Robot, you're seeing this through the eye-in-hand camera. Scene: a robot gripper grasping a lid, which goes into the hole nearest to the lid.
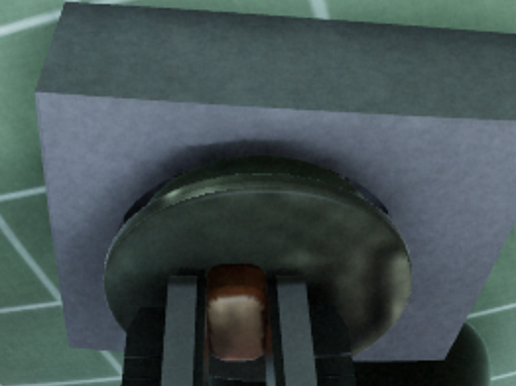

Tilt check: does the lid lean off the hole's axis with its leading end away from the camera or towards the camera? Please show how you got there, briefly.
Leading end at (257, 245)
20 mm back along its center line: (259, 323)
If it were straight, that would be at (259, 327)
The difference has a component of 3.5 px towards the camera
At about 2.91 px/mm, that's 3.5 / 2.91 = 1.2 mm
Its tail end leans asin(1.2 / 20) = 3° that way, so its leading end points away from the camera
=> away

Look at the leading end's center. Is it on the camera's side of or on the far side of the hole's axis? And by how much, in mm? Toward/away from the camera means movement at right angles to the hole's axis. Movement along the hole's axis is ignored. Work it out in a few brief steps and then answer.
Leading end at (257, 245), hole at (256, 260)
Gap along the axis ≈ 1.8 mm
Pushed straight in, it lands at (256, 238)
Its miss has a component of 21.9 px towards the camera
Scale that way ≈ 3.0 px/mm
Offset = 21.9 / 3.0 = 7.3 mm
=> camera's side, 7.3 mm
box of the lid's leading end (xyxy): [136, 153, 376, 317]
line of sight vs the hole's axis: 52°
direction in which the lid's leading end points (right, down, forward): [0.00, -0.54, 0.84]
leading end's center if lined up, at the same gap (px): (256, 267)
